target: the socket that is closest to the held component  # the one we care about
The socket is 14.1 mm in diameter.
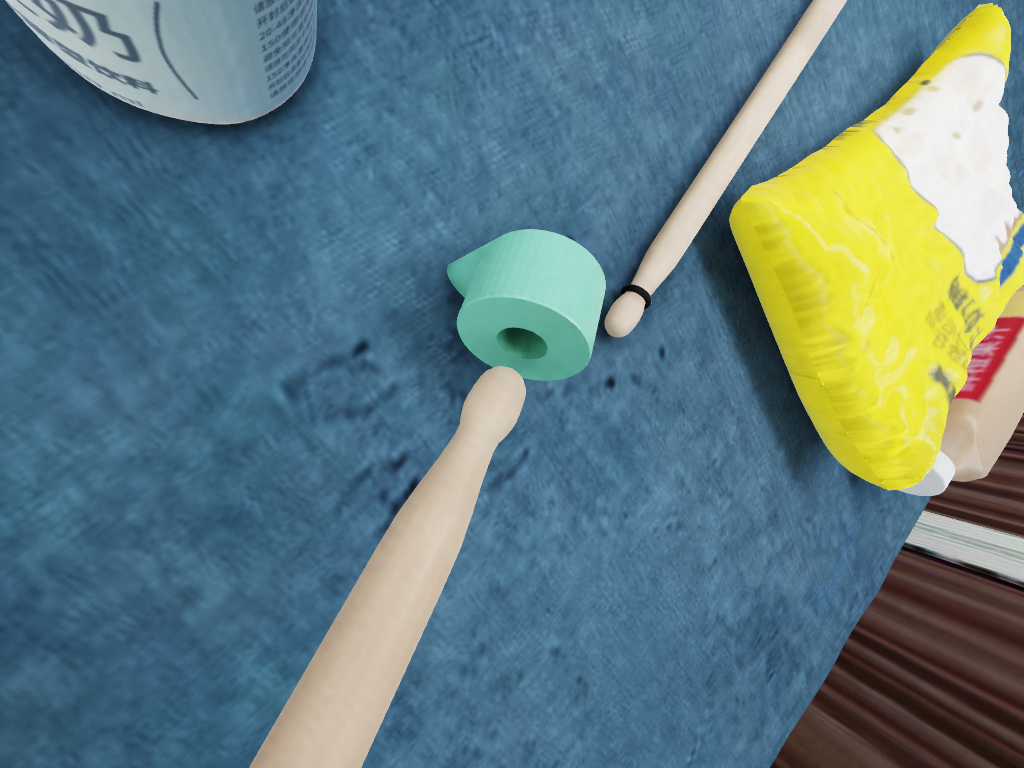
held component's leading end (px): (510, 373)
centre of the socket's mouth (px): (521, 344)
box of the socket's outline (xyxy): [496, 327, 547, 359]
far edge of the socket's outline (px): (517, 357)
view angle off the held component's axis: 53.4 deg
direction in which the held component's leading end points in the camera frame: [0.37, -0.73, 0.58]
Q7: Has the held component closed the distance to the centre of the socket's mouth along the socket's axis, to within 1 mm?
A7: no
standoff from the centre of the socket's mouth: 10.6 mm
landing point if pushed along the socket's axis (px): (520, 340)
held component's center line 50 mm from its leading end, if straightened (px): (443, 582)
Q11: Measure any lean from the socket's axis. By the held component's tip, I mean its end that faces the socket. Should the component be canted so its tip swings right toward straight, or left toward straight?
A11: Left
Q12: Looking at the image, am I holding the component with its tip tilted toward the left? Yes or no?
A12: No
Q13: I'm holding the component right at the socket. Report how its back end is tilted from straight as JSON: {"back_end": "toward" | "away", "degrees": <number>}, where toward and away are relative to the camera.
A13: {"back_end": "toward", "degrees": 8.0}
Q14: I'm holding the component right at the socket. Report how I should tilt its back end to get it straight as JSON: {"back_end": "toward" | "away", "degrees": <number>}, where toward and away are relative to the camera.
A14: {"back_end": "away", "degrees": 8.0}
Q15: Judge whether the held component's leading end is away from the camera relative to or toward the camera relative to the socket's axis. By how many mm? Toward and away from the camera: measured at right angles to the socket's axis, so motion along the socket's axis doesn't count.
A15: toward, 1.6 mm
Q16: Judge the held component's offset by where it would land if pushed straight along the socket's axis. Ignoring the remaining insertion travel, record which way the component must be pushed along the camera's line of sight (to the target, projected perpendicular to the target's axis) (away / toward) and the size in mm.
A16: Away, 1.6 mm
